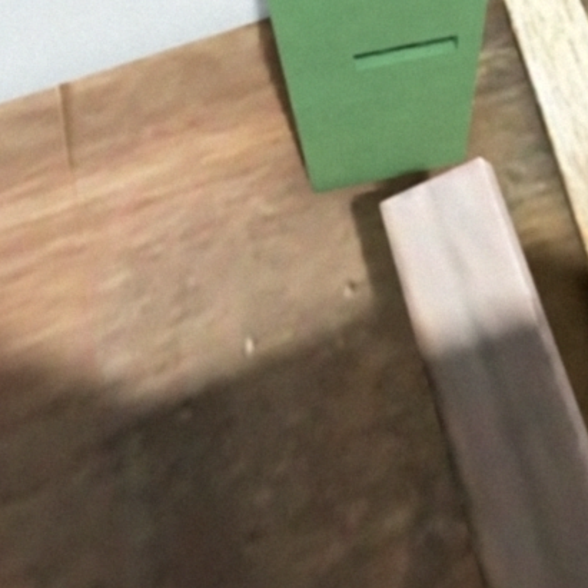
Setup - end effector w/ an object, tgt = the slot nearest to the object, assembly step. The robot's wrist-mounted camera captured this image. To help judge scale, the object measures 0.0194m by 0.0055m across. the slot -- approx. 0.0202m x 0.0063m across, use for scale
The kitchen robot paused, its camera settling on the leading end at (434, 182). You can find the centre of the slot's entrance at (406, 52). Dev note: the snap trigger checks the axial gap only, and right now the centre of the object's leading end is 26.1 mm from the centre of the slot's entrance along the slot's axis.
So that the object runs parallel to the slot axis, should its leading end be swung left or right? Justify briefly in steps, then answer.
Leading end at (434, 182)
50 mm back along its center line: (547, 542)
If it were straight, that would be at (522, 551)
The difference has a component of 26.7 px right
At about 7.52 px/mm, that's 26.7 / 7.52 = 3.6 mm
Its back end leans asin(3.6 / 50) = 4° that way, so its leading end points left
=> Right
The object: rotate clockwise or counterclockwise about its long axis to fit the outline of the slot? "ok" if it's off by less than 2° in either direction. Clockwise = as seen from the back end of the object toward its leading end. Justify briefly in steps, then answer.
Across its leading end, its midline runs from (384, 205) to (485, 158)
Matched to the slot, that would run from (378, 199) to (488, 166)
So it's rolled about 25° counterclockwise
=> Clockwise
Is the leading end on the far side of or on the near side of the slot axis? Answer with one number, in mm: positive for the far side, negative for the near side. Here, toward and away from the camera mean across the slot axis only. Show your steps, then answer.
Leading end at (434, 182), slot at (406, 52)
Gap along the axis ≈ 26.1 mm
Pushed straight in, it lands at (402, 46)
Its miss has a component of 7.4 px to the near side
Scale that way ≈ 2.46 px/mm
Offset = 7.4 / 2.46 = 3.0 mm
=> -3.0
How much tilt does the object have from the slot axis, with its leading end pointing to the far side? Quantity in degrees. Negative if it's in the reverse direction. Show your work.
If it were straight, the object would be seen about 71° from end-on
It's seen about 73° from end-on
Its back end leans 73 - 71 = 2° to the far side, so its leading end points to the near side
=> -2
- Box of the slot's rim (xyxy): [353, 34, 458, 70]
